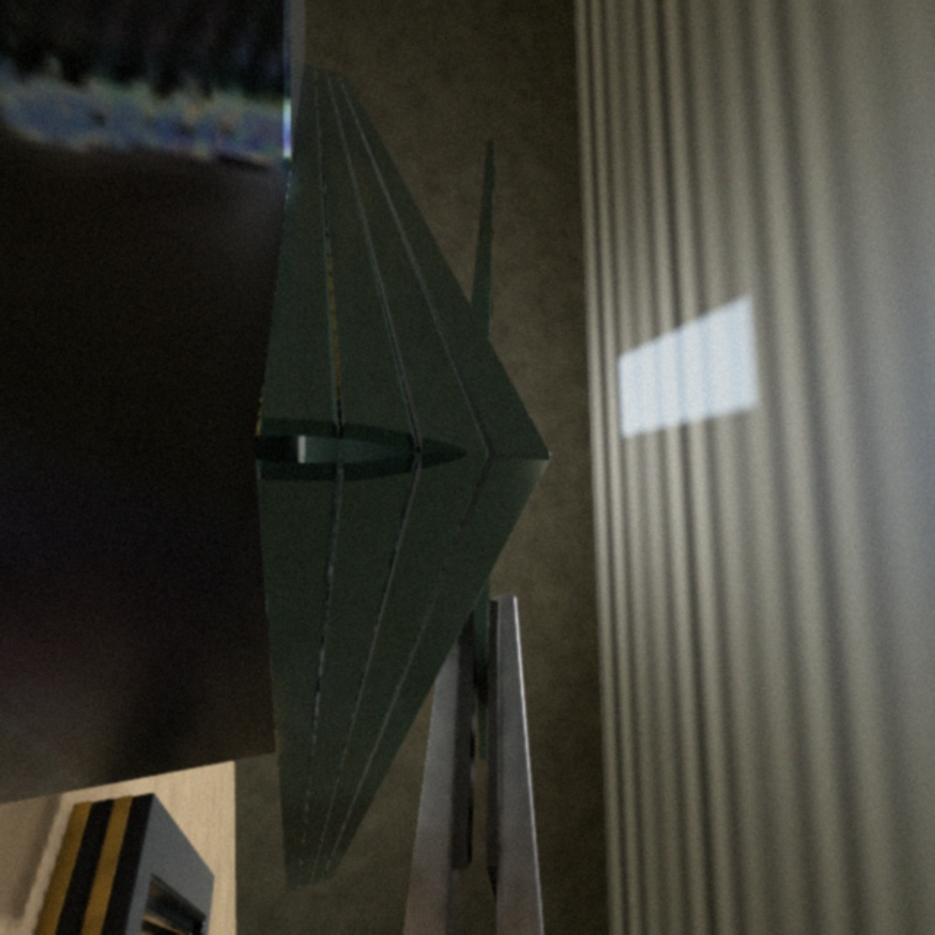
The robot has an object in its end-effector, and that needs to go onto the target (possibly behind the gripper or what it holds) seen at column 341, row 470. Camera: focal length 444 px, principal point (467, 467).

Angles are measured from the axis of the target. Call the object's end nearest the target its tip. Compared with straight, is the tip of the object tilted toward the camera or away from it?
The tip is tilted 24° away from the camera.
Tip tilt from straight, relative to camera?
24° away from the camera.
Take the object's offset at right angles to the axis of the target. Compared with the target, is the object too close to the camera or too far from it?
Too far
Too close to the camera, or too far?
Too far.
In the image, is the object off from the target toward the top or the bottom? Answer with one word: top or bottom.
top
